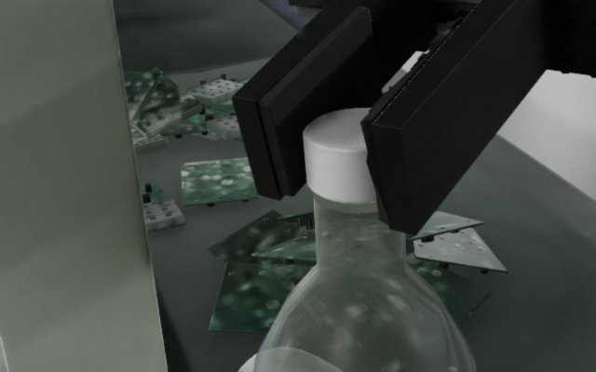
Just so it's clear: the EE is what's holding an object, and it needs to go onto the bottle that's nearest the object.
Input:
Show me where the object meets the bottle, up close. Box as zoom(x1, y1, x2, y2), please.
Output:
zoom(290, 90, 440, 240)
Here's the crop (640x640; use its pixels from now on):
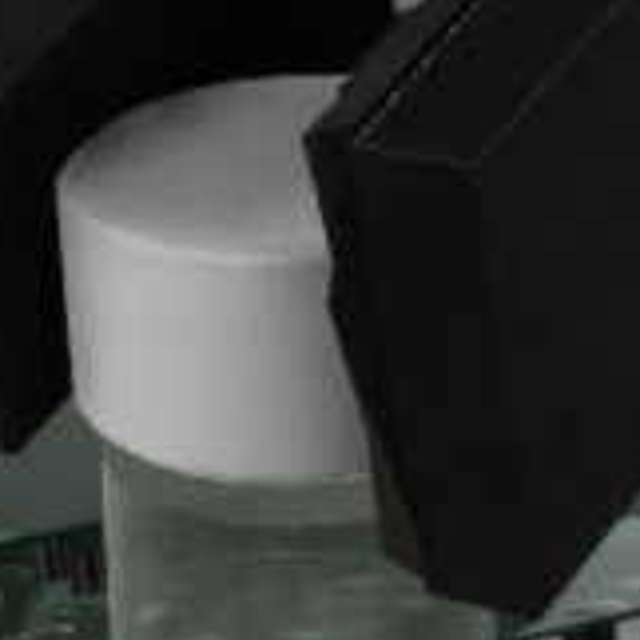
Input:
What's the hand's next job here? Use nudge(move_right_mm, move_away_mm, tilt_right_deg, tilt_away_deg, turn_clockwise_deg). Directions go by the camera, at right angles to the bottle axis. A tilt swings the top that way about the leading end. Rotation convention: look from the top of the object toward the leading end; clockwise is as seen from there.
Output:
nudge(-0.1, -0.1, 2, 2, 0)
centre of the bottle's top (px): (296, 439)
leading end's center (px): (298, 387)
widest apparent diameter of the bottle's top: 394 px
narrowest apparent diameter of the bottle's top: 167 px
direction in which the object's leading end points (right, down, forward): [0.08, 0.89, 0.44]
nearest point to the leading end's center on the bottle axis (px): (295, 388)
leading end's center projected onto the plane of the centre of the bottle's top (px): (299, 438)
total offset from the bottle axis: 0.2 mm
